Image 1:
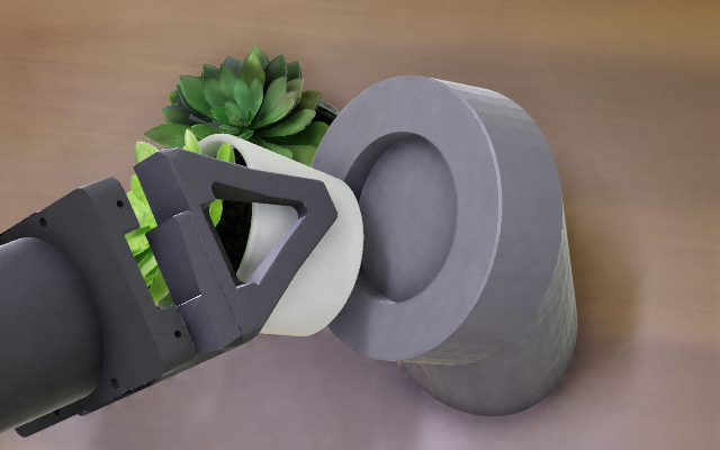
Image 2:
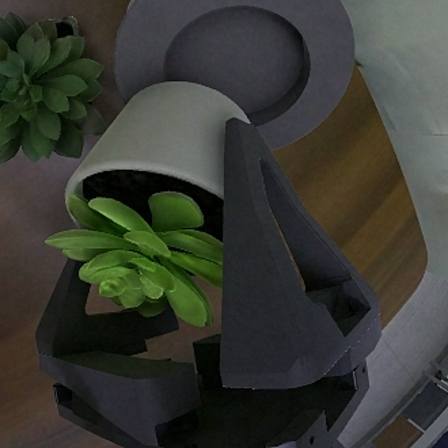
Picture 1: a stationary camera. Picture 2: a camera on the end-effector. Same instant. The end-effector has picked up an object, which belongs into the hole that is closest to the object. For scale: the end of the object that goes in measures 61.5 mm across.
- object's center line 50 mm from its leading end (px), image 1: (203, 229)
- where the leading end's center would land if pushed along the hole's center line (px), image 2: (187, 123)
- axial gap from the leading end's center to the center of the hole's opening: 7.8 mm
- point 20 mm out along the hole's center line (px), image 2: (243, 106)
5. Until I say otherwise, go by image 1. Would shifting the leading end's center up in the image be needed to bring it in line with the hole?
yes
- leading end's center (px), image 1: (318, 257)
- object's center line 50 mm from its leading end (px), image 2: (158, 230)
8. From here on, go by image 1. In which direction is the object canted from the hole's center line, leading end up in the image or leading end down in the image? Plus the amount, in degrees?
down, 6°
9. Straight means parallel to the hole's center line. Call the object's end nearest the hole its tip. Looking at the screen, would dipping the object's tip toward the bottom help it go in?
No
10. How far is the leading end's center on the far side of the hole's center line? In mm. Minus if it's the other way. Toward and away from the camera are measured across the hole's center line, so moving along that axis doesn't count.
29.3
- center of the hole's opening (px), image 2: (237, 75)
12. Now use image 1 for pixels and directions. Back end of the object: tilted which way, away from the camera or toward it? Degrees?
Away from the camera, 9°
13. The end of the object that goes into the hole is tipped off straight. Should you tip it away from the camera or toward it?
away
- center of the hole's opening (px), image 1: (394, 217)
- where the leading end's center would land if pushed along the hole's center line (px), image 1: (333, 258)
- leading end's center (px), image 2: (187, 135)
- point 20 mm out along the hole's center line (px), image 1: (354, 211)
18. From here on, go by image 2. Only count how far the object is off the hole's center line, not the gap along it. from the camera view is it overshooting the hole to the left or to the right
to the left
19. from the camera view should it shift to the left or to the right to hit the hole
to the right
